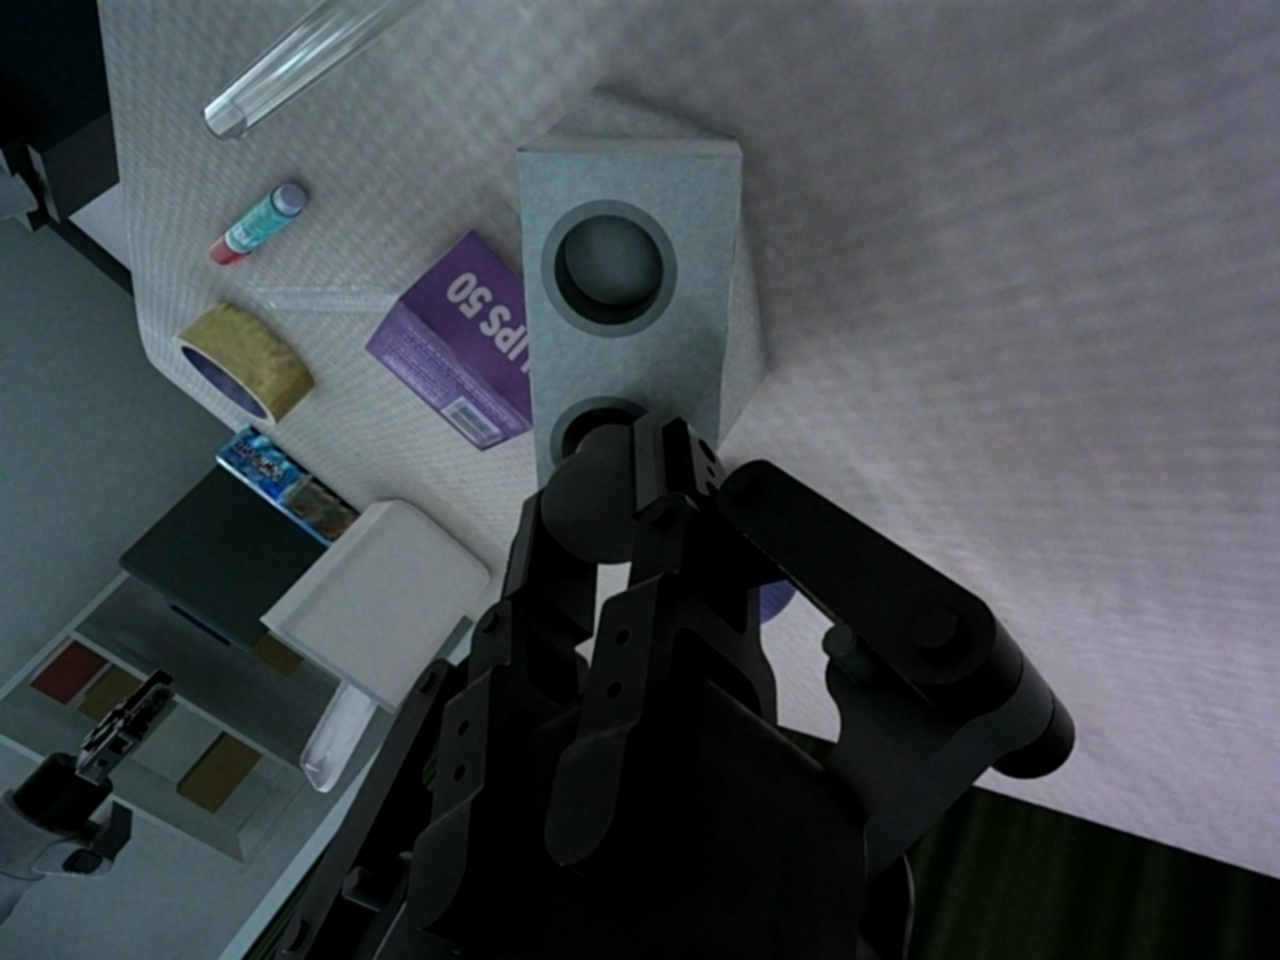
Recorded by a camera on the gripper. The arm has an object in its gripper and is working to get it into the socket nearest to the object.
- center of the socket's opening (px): (608, 450)
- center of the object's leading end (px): (616, 458)
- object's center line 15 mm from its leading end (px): (610, 487)
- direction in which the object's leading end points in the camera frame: [0.07, -0.51, 0.86]
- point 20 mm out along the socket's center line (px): (600, 489)

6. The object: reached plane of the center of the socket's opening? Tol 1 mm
no
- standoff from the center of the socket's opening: 3 mm
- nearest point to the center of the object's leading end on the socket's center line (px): (607, 456)
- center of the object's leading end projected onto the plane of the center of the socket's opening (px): (617, 452)
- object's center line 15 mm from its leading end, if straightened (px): (610, 487)
